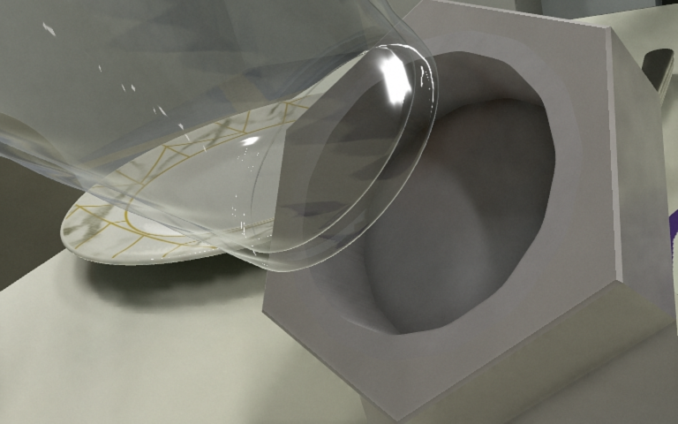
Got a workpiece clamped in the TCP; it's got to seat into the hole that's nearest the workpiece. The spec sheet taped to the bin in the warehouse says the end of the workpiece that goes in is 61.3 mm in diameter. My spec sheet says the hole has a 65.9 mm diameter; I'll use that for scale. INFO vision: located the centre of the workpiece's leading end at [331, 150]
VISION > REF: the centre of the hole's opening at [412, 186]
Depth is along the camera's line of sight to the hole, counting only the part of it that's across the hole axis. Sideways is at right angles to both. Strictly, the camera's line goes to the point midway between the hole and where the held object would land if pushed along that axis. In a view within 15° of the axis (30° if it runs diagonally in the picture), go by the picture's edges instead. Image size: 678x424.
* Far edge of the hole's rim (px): [328, 137]
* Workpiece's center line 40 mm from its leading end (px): [175, 33]
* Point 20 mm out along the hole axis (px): [355, 152]
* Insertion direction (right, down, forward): [0.64, 0.32, 0.70]
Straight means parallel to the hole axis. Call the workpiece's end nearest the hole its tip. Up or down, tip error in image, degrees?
Down 5°
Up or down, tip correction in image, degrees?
Up 5°
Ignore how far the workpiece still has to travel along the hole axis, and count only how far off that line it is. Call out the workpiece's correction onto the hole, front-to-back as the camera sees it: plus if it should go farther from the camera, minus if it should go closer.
-7.7 mm
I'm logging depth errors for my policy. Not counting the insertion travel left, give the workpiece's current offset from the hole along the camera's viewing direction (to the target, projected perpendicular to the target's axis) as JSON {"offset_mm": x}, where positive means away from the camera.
{"offset_mm": 7.7}
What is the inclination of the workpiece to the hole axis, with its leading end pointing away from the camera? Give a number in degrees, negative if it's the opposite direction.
-11
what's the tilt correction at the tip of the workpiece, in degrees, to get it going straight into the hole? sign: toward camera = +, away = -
-11°
